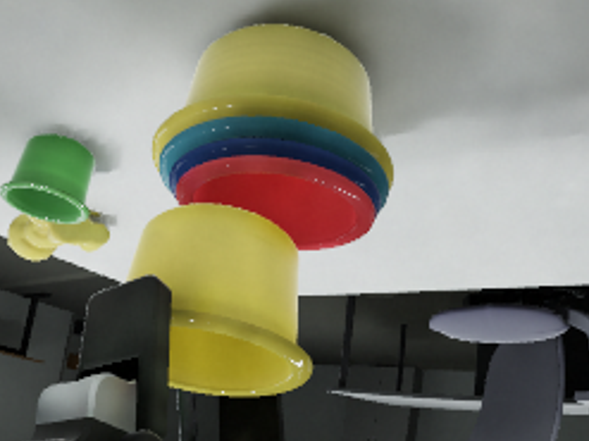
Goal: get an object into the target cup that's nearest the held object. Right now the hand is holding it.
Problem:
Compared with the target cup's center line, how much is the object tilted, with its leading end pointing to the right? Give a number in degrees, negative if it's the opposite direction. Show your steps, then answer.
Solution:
Leading end at [220, 249]
30 mm back along its center line: [205, 332]
If it were straight, that would be at [204, 338]
The difference has a component of 0.6 px to the right
At about 3.24 px/mm, that's 0.6 / 3.24 = 0.2 mm
Its rear end leans asin(0.2 / 30) = 0° that way
Answer: 0
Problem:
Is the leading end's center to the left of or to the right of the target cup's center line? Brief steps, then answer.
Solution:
Leading end at [220, 249], target cup at [273, 216]
Gap along the axis ≈ 15.2 mm
Pushed straight in, it lands at [227, 208]
Its miss has a component of 47.3 px to the left
Scale that way ≈ 2.91 px/mm
Offset = 47.3 / 2.91 = 16.3 mm
Answer: left
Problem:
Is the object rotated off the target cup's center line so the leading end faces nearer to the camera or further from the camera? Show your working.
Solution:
If it were straight, the object would be seen about 71° from end-on
It's seen about 57° from end-on
Its rear end leans 71 - 57 = 14° nearer to the camera, so its leading end points further from the camera
Answer: further
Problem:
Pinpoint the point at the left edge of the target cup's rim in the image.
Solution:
[191, 204]
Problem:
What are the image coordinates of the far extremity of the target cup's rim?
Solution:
[265, 245]
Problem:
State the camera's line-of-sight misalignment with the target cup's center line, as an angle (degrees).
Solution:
66
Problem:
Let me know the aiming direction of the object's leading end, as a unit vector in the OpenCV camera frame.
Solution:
[0.15, -0.87, 0.46]
